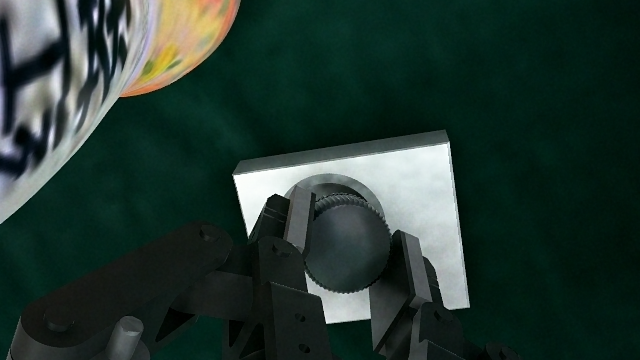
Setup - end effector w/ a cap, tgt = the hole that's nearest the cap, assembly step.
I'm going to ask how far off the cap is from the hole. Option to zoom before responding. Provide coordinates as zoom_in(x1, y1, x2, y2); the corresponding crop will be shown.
zoom_in(220, 130, 440, 350)
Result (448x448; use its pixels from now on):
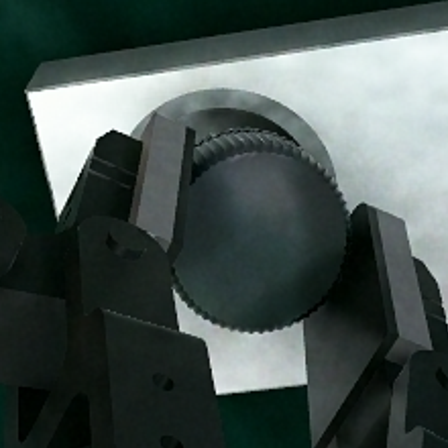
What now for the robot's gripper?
Swing the cap's tail end 10° left and 17° to the far side, pivoting on its leading end. Move the cap 3.3 mm left. Then guide it straight in.
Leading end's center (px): [241, 219]
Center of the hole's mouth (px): [224, 193]
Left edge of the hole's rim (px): [133, 180]
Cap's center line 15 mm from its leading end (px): [256, 237]
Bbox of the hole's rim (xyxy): [133, 108, 316, 274]
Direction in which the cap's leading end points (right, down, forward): [-0.12, -0.10, 0.99]
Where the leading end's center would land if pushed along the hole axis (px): [244, 194]
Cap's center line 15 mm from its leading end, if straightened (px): [236, 263]
